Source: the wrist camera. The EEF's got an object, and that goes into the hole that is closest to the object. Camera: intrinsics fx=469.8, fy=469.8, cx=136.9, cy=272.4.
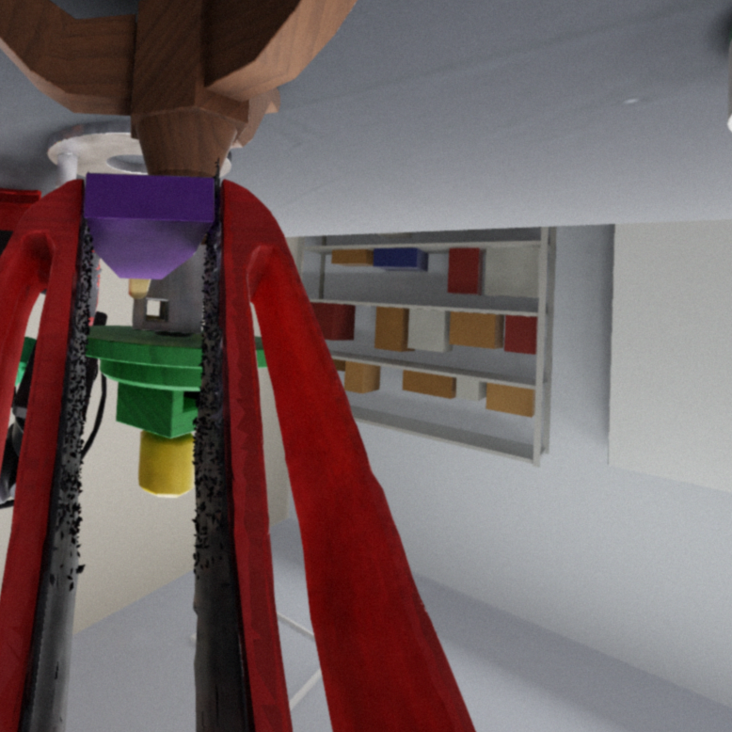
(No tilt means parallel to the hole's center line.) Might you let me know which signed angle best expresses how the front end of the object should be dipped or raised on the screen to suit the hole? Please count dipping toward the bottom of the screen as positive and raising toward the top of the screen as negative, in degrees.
-9°
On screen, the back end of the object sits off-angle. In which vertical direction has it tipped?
Up
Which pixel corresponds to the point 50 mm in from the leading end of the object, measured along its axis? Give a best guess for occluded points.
[143, 245]
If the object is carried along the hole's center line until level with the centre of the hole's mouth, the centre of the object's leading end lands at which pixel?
[137, 290]
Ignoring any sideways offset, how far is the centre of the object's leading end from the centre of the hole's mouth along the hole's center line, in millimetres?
Unclear from nearly end-on: about 0 to 7 mm. A side view would help.
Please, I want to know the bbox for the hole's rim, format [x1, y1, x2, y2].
[145, 299, 167, 321]
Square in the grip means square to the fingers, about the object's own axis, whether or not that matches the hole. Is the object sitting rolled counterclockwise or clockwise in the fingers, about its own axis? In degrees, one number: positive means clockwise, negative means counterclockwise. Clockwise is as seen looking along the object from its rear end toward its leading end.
-1
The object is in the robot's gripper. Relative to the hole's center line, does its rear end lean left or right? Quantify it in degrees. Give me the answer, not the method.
0 degrees
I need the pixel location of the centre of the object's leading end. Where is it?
[137, 290]
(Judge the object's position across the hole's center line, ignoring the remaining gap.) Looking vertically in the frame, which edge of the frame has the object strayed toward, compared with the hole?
The top edge
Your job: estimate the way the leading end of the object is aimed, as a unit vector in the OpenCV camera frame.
[-0.02, 0.19, 0.98]
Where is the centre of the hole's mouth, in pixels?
[156, 310]
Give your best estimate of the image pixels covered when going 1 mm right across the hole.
3.5
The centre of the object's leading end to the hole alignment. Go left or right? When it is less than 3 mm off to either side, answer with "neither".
Right
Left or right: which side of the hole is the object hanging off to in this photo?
left
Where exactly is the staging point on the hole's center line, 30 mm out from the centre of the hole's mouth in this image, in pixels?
[164, 315]
